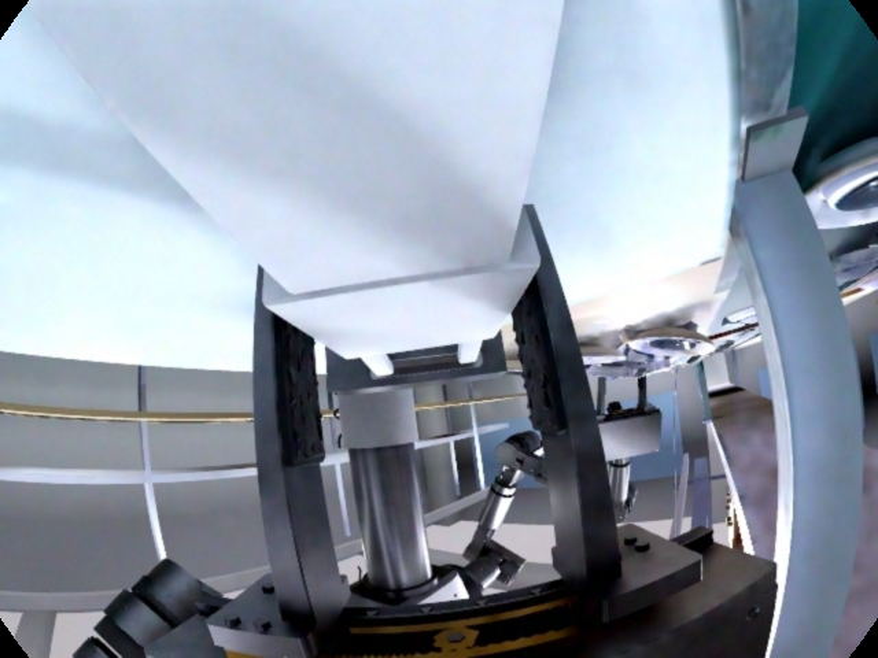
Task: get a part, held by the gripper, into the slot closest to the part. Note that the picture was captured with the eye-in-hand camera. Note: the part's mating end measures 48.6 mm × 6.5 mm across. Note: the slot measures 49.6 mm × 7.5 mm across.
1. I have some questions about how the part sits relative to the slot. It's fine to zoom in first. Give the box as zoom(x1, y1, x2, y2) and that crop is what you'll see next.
zoom(80, 0, 570, 490)
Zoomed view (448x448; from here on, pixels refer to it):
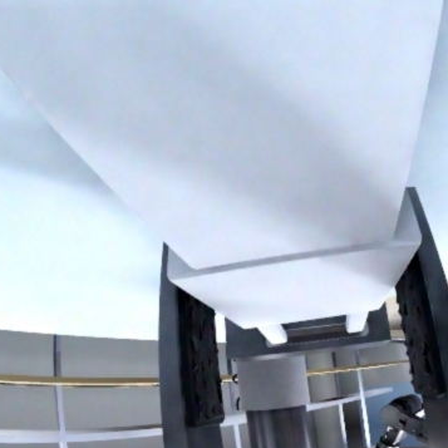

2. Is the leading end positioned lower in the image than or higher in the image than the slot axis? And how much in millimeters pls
Lower, 0.1 mm

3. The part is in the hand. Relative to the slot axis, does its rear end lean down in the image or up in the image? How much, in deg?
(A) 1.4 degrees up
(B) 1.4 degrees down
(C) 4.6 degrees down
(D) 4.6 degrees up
D

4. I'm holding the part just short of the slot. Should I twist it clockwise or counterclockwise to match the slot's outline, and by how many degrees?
Clockwise, 1.9 degrees.

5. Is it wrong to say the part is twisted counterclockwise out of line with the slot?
No

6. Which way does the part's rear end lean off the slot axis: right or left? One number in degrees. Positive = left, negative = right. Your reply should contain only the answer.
0.5
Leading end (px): (316, 332)
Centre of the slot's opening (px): (316, 334)
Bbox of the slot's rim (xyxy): [270, 321, 363, 346]
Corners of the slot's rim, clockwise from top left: (270, 332), (361, 321), (363, 335), (272, 346)
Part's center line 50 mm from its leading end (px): (306, 303)
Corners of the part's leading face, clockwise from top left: (269, 333), (362, 319), (364, 330), (271, 344)
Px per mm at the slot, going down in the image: 1.9
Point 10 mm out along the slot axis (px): (315, 331)
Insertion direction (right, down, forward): [0.03, 0.23, 0.97]
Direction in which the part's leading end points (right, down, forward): [0.04, 0.31, 0.95]

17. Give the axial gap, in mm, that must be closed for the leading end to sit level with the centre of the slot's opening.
Hard to tell from nearly end-on: probably 0 to 12 mm. A side view would settle it.
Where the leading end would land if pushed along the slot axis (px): (317, 334)
